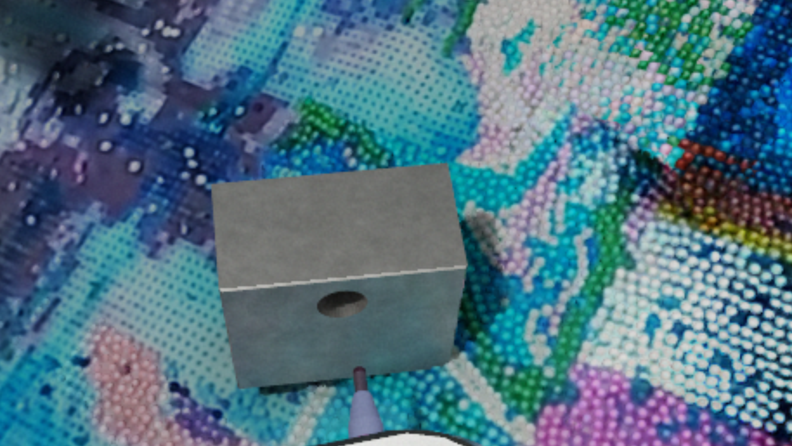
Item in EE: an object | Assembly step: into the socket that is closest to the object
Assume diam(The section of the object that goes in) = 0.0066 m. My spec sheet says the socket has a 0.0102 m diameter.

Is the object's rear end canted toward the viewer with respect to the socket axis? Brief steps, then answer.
If it were straight, the object would be seen about 63° from end-on
It's seen about 57° from end-on
Its rear end leans 63 - 57 = 6° toward the viewer, so its leading end points away from the viewer
=> yes
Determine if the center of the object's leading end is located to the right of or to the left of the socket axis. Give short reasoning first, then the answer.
Leading end at [359, 369], socket at [342, 304]
Gap along the axis ≈ 15.1 mm
Pushed straight in, it lands at [349, 302]
Its miss has a component of 7.8 px to the right
Scale that way ≈ 5.03 px/mm
Offset = 7.8 / 5.03 = 1.6 mm
=> right
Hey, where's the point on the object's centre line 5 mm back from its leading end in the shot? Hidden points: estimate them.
[361, 391]
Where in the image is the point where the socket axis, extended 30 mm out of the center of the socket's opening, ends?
[360, 442]
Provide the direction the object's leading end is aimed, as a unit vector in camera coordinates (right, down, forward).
[-0.10, -0.83, 0.55]
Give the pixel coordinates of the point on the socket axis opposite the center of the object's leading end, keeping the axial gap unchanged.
[351, 371]
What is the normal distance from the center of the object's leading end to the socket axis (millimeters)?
1.6
